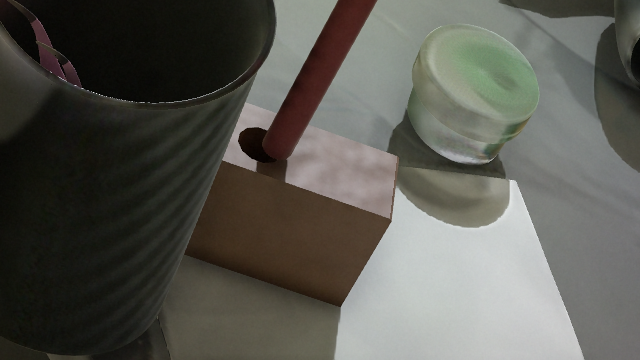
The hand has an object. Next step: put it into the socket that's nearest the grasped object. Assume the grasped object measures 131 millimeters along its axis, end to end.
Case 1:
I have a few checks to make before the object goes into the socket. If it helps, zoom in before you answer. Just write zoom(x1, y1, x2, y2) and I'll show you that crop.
zoom(190, 70, 320, 200)
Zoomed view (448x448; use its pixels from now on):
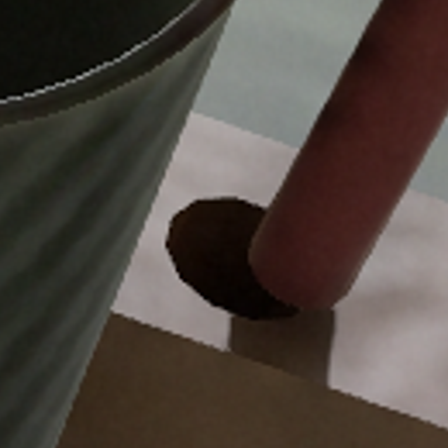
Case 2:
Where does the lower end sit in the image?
(294, 275)
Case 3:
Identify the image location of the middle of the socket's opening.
(243, 258)
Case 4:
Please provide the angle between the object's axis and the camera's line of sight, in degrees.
47°
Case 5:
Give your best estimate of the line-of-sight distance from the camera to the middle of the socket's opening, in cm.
51.2 cm
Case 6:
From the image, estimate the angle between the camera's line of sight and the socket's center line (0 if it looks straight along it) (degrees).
47°
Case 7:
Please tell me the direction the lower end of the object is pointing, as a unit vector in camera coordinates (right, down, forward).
[-0.37, 0.63, 0.68]
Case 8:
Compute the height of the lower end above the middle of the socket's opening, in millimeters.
1.2 mm
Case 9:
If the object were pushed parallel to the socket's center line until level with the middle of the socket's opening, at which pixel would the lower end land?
(289, 286)
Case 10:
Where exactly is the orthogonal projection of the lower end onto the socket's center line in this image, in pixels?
(248, 248)
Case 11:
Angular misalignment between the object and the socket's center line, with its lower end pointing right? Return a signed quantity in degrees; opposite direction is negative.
-1
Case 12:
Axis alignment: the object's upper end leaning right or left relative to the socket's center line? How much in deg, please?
Right, 1°
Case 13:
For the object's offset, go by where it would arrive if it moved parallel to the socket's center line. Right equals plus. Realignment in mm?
-4.3 mm
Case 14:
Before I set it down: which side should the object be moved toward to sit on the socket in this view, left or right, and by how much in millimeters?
Left, 4.3 millimeters
